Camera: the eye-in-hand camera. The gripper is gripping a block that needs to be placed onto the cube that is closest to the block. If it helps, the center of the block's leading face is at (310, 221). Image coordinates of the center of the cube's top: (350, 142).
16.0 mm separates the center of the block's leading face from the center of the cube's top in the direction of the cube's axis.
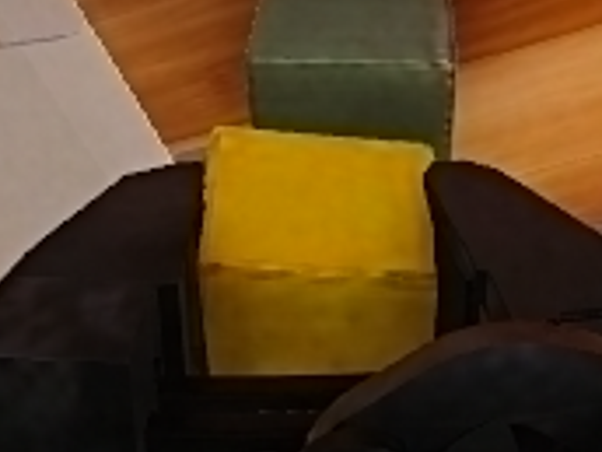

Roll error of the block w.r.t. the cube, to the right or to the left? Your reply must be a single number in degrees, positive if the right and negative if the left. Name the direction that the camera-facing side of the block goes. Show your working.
Across its leading end, its midline runs from (204, 211) to (414, 228)
Matched to the cube, that would run from (204, 224) to (415, 216)
So it's rolled about 9° to the right
Final answer: 9
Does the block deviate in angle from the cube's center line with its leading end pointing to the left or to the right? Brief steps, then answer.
Leading end at (310, 221)
20 mm back along its center line: (312, 319)
If it were straight, that would be at (295, 336)
The difference has a component of 15.2 px to the right
At about 8.32 px/mm, that's 15.2 / 8.32 = 1.8 mm
Its back end leans asin(1.8 / 20) = 5° that way, so its leading end points to the left
Final answer: left
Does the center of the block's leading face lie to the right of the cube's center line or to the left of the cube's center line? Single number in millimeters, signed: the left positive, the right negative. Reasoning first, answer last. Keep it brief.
Leading end at (310, 221), cube at (350, 142)
Gap along the axis ≈ 16.0 mm
Pushed straight on, it lands at (319, 144)
Its miss has a component of 31.5 px to the left
Scale that way ≈ 6.73 px/mm
Offset = 31.5 / 6.73 = 4.7 mm
Final answer: 4.7
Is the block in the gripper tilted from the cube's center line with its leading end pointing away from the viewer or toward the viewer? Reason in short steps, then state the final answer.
If it were straight, the block would be seen about 46° from end-on
It's seen about 36° from end-on
Its back end leans 46 - 36 = 10° toward the viewer, so its leading end points away from the viewer
Final answer: away
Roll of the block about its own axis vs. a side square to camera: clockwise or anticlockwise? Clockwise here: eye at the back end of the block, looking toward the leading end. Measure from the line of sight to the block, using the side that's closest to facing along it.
clockwise
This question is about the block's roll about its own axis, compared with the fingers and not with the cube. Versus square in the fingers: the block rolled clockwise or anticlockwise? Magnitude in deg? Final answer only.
clockwise, 9°
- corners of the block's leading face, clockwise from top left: (211, 121), (433, 139), (396, 307), (197, 291)
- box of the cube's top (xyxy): [241, 61, 458, 214]
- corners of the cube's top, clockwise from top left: (241, 61), (458, 62), (447, 214), (256, 210)
